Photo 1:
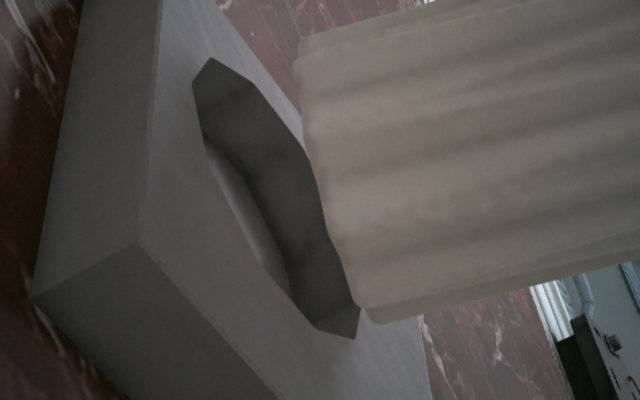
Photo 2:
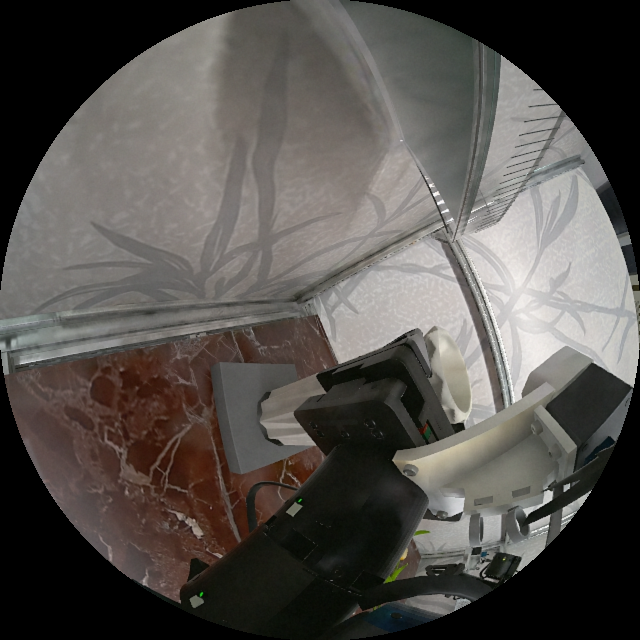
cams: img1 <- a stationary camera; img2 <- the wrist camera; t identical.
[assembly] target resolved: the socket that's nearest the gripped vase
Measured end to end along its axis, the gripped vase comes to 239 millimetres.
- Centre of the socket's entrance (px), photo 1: (282, 197)
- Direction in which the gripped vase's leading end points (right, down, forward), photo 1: [-0.96, 0.25, 0.14]
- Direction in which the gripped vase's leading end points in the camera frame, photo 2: [-0.61, 0.42, 0.67]

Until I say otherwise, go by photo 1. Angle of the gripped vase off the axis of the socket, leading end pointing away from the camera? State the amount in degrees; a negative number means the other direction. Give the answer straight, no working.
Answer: -8
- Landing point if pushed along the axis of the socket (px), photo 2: (278, 417)
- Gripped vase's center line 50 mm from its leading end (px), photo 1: (508, 137)

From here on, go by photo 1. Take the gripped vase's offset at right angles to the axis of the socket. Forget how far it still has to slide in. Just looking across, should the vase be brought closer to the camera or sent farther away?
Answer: closer

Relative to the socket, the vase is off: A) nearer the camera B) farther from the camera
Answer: B

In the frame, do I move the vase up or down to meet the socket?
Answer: up

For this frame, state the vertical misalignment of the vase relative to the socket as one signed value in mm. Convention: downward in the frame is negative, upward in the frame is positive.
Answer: -3 mm
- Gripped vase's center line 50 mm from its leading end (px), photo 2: (304, 413)
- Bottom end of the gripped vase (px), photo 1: (333, 183)

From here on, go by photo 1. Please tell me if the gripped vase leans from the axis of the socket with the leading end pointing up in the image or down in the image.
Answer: Up

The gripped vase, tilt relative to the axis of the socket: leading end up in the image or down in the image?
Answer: Up
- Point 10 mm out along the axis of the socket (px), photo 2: (284, 416)
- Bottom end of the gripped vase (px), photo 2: (284, 416)
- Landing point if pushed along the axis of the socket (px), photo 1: (289, 206)
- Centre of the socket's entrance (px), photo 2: (280, 417)
